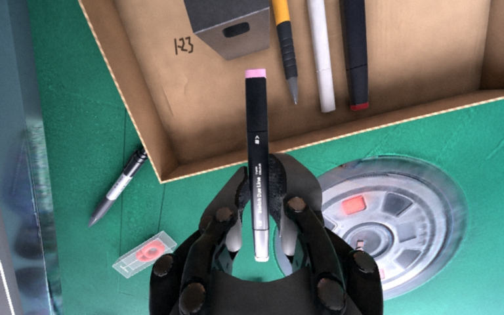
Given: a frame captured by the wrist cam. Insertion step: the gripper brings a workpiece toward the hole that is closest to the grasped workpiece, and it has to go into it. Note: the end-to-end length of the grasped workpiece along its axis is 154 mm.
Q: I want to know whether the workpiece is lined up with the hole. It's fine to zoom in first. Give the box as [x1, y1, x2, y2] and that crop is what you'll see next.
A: [150, 0, 360, 210]
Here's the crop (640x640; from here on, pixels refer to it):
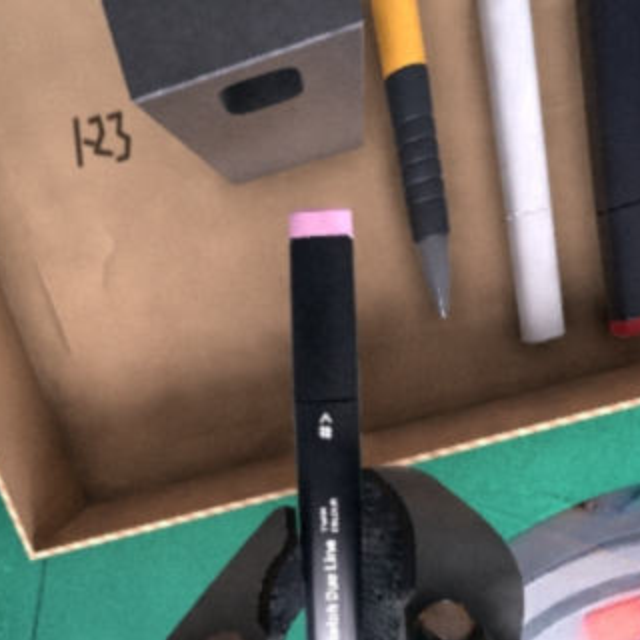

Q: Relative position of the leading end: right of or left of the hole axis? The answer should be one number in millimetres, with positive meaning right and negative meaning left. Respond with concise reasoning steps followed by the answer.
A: Leading end at (320, 211), hole at (262, 92)
Gap along the axis ≈ 22.2 mm
Pushed straight in, it lands at (293, 83)
Its miss has a component of 32.1 px right
Scale that way ≈ 5.34 px/mm
Offset = 32.1 / 5.34 = 6.0 mm
Answer: 6.0

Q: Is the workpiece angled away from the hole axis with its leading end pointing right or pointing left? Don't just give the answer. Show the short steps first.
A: Leading end at (320, 211)
50 mm back along its center line: (328, 449)
If it were straight, that would be at (370, 445)
The difference has a component of 41.8 px left
At about 4.32 px/mm, that's 41.8 / 4.32 = 9.7 mm
Its back end leans asin(9.7 / 50) = 11° that way, so its leading end points right
Answer: right

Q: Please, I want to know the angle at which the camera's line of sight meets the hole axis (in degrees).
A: 72°

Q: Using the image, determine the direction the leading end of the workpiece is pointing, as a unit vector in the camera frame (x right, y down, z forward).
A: [-0.05, -0.94, -0.34]
